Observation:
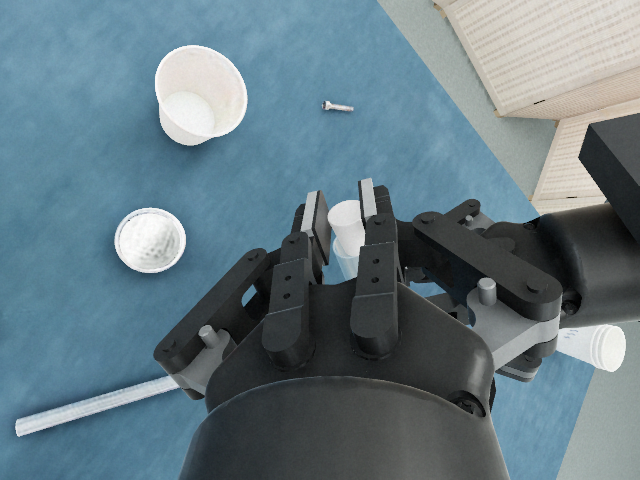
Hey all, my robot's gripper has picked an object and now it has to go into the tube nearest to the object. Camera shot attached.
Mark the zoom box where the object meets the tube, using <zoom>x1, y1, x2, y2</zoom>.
<zoom>320, 210, 430, 320</zoom>
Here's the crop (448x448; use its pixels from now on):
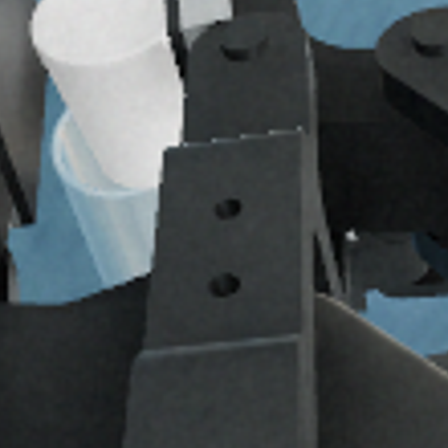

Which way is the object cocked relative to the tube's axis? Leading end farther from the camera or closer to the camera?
Closer

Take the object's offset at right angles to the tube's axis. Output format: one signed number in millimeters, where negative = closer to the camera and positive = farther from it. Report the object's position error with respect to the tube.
-8

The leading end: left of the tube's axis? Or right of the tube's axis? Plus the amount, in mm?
4 mm right
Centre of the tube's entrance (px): (121, 134)
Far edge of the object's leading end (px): (142, 117)
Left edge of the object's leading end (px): (101, 169)
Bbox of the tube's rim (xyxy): [58, 83, 185, 187]
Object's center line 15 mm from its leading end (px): (128, 72)
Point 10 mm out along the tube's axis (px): (106, 91)
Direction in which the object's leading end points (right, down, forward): [0.29, 0.71, 0.64]
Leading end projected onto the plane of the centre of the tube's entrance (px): (160, 169)
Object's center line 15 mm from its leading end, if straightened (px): (132, 84)
